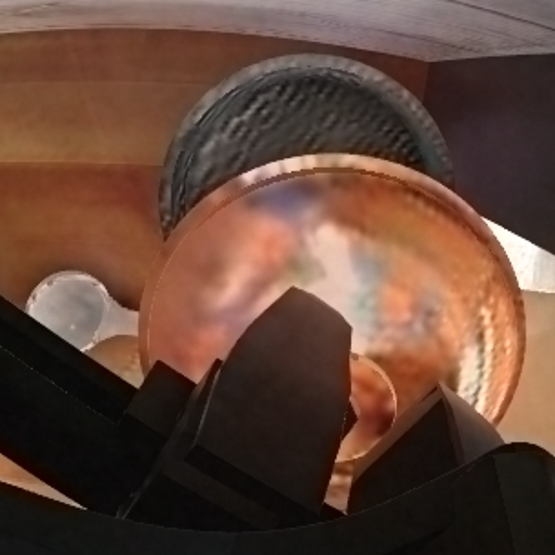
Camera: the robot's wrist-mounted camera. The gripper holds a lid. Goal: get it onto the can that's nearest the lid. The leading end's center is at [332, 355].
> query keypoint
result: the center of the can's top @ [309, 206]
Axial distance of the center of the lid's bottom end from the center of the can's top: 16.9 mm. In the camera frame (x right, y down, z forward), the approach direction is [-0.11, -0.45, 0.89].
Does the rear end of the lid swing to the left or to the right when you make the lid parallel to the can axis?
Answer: Right
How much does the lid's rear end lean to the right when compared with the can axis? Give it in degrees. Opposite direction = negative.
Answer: -4
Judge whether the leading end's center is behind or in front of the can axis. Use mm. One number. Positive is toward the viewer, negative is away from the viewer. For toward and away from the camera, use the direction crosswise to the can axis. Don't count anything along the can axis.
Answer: -28.5
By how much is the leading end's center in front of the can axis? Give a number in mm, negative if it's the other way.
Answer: -28.5
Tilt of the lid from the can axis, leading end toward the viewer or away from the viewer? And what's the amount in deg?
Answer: Away, 4°
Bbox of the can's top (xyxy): [156, 54, 456, 342]
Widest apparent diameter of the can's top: 300 px
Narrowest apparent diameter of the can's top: 287 px
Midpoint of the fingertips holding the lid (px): [352, 382]
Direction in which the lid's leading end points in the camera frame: [-0.03, -0.40, 0.91]
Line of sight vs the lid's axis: 24°
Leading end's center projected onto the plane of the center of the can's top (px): [325, 323]
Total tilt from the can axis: 6°
